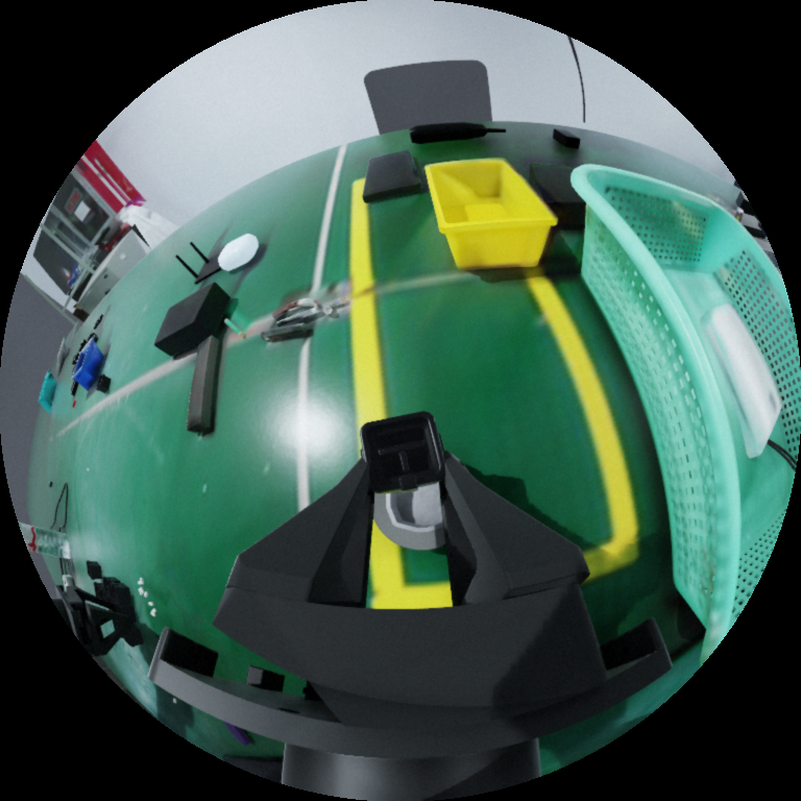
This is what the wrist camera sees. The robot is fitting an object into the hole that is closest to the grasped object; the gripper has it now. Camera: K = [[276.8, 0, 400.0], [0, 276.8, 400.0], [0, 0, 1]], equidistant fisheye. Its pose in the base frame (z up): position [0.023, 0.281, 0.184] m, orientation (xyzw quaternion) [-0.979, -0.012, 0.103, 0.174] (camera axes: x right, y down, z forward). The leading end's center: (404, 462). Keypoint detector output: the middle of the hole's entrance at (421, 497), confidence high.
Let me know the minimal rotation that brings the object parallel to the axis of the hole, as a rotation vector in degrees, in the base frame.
[4, -8, 0]

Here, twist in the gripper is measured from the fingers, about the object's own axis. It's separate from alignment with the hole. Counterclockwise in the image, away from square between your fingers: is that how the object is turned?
Yes

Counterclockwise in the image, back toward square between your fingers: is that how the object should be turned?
No

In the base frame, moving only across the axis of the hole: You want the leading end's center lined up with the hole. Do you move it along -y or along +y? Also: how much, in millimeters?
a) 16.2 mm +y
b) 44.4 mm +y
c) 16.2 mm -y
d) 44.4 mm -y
c

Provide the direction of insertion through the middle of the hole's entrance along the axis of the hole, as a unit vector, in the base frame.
[0.00, 0.00, -1.00]

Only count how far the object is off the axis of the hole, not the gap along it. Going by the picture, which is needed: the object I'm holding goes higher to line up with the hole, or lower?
lower

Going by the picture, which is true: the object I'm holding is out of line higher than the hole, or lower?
higher

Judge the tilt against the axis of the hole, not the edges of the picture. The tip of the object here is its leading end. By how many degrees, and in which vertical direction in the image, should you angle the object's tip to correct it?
3° up

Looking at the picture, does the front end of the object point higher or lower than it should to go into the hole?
lower

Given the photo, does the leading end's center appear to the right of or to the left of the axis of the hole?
Left

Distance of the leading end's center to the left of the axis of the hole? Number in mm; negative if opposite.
3.0

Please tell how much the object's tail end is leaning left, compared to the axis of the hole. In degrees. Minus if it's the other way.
-8

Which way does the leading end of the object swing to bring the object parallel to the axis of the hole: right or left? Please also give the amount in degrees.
Right, 8°

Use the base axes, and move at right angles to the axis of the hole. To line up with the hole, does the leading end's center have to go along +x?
Yes

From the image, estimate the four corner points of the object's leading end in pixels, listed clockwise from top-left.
(371, 441), (427, 429), (440, 483), (380, 495)

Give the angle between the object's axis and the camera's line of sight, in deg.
11°

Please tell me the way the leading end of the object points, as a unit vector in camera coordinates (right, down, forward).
[0.06, 0.40, 0.91]

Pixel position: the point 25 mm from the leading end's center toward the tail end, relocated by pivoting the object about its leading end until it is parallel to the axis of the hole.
(392, 453)

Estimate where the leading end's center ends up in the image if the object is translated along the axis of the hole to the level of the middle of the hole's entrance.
(415, 469)
